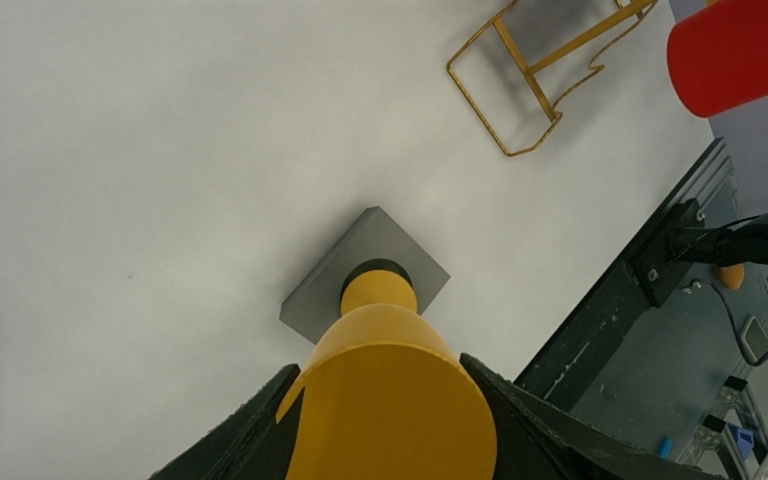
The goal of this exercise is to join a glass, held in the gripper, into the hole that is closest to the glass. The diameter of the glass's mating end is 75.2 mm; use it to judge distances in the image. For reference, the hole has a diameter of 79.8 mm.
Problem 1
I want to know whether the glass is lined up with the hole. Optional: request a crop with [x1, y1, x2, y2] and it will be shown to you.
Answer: [290, 140, 630, 480]
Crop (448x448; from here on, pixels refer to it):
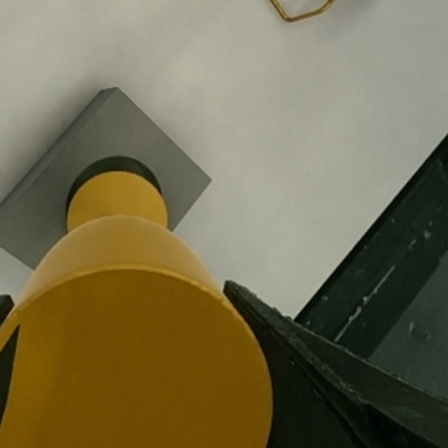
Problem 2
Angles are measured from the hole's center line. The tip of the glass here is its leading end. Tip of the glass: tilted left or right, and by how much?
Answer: Right by 17°
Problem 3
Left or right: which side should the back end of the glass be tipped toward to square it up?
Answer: Right
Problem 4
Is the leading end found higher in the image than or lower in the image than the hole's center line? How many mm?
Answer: 7 mm lower
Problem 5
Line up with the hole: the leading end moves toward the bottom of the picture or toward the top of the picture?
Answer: Up
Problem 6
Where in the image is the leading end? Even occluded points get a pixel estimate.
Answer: (117, 220)
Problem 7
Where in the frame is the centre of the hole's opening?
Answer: (116, 205)
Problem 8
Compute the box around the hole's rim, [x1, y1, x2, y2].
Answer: [66, 156, 161, 255]
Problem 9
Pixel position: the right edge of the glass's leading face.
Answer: (167, 219)
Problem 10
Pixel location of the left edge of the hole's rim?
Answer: (65, 210)
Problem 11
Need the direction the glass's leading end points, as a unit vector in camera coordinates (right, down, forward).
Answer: [-0.03, -0.06, 1.00]
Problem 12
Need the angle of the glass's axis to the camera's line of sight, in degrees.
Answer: 18
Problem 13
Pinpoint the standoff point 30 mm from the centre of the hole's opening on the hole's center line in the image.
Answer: (128, 217)
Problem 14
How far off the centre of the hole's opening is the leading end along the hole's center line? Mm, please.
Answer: Can't tell exactly from this far: about 9 to 38 mm. A closer look would settle it.
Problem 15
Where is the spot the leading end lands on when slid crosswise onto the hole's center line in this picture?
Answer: (121, 210)
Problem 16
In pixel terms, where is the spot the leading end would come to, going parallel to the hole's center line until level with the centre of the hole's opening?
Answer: (112, 214)
